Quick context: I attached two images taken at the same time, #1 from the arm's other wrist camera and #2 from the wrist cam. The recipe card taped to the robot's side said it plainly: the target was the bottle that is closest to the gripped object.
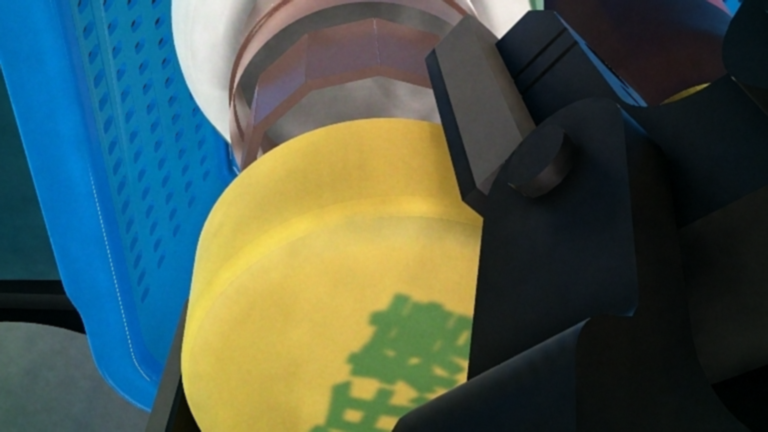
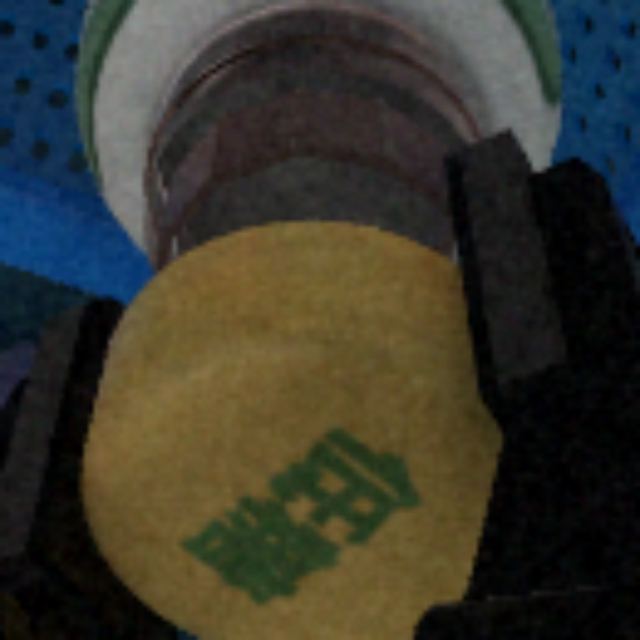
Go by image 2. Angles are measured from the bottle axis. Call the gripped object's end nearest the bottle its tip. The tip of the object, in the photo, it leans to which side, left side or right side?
right
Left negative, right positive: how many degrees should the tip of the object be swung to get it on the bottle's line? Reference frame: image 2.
-2°
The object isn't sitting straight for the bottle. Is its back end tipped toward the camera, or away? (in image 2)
Away
